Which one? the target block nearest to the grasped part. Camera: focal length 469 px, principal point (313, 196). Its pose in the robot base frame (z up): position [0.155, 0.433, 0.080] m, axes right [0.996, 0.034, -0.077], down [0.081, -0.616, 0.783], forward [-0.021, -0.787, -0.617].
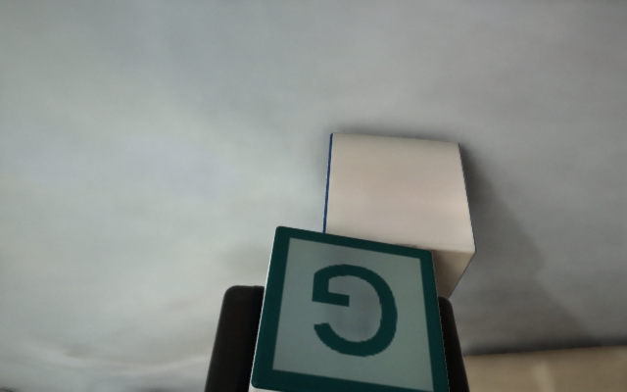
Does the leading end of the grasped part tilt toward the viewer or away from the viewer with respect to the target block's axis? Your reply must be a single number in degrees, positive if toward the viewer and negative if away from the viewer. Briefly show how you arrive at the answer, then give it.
If it were straight, the grasped part would be seen about 62° from end-on
It's seen about 57° from end-on
Its rear end leans 62 - 57 = 5° toward the viewer, so its leading end points away from the viewer
Final answer: -5
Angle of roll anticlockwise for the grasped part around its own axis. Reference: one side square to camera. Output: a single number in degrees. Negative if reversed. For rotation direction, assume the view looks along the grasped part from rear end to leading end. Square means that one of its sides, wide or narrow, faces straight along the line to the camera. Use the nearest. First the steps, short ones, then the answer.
Across its leading end, its midline runs from (268, 268) to (408, 289)
Square to the camera, that would run from (268, 275) to (411, 282)
So it's rolled about 11° clockwise
Final answer: -11
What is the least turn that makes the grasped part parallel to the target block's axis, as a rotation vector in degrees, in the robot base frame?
[5, 0, 0]
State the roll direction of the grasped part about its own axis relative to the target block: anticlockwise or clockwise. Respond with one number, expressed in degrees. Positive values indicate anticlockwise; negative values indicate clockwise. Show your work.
Across its leading end, its midline runs from (268, 268) to (408, 289)
Matched to the target block, that would run from (268, 273) to (410, 285)
So it's rolled about 7° clockwise
Final answer: -7
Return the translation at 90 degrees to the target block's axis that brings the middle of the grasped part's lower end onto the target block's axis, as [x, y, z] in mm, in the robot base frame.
[10.7, -3.0, 0.0]
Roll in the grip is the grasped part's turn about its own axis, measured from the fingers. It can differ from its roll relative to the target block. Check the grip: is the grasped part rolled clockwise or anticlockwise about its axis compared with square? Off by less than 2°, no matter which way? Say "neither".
Clockwise
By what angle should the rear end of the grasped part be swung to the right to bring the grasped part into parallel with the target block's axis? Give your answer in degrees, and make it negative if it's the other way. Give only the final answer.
-1
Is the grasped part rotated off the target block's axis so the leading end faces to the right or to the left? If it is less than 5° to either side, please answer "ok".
ok
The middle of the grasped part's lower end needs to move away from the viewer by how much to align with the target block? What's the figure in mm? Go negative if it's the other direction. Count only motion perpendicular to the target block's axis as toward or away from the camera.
4.2
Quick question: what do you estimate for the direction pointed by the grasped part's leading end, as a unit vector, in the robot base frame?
[0.00, -0.09, -1.00]
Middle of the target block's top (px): (387, 282)
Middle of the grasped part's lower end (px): (339, 279)
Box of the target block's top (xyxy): [315, 238, 479, 317]
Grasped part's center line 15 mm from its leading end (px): (336, 347)
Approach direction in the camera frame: [0.08, -0.78, 0.62]
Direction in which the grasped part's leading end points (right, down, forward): [0.07, -0.73, 0.68]
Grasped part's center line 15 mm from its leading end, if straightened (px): (335, 349)
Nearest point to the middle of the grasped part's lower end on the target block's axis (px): (387, 290)
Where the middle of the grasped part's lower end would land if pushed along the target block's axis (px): (339, 271)
